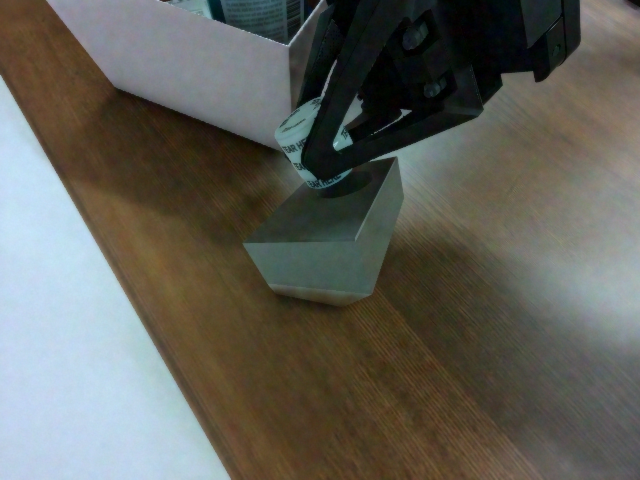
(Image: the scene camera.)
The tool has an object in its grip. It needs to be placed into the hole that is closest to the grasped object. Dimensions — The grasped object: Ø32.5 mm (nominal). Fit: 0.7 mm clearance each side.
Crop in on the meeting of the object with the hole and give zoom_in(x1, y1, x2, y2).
zoom_in(280, 90, 430, 240)
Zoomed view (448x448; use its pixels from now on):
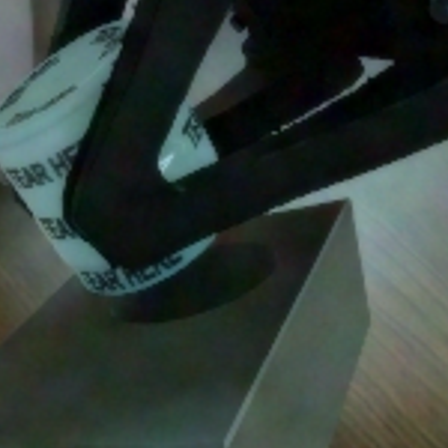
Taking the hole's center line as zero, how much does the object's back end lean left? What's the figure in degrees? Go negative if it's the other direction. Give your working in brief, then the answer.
Leading end at (155, 238)
30 mm back along its center line: (66, 91)
If it were straight, that would be at (101, 65)
The difference has a component of 39.7 px left
At about 6.19 px/mm, that's 39.7 / 6.19 = 6.4 mm
Its back end leans asin(6.4 / 30) = 12° that way, so its leading end points right
Final answer: 12
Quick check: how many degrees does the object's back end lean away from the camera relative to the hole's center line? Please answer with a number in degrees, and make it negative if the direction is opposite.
-11
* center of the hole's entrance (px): (191, 280)
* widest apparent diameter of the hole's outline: 177 px
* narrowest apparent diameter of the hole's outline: 61 px
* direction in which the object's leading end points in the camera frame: [0.51, 0.60, 0.61]
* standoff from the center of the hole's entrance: 10.6 mm
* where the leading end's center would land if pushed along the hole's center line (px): (172, 290)
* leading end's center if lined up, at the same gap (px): (176, 228)
